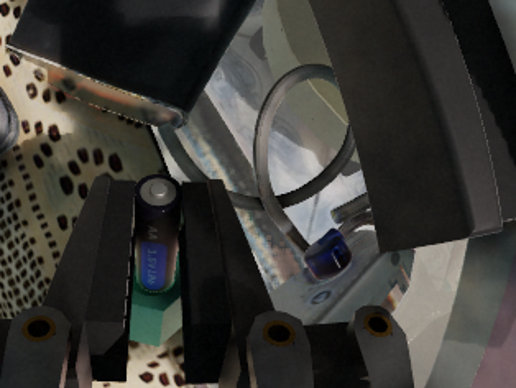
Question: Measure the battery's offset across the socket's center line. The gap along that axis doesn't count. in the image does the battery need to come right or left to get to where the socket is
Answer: left
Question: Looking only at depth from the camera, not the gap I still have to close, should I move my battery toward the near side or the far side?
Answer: Toward the far side.
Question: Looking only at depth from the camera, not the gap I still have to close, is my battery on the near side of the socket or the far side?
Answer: It's on the near side.
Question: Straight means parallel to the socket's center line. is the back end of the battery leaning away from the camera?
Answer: no
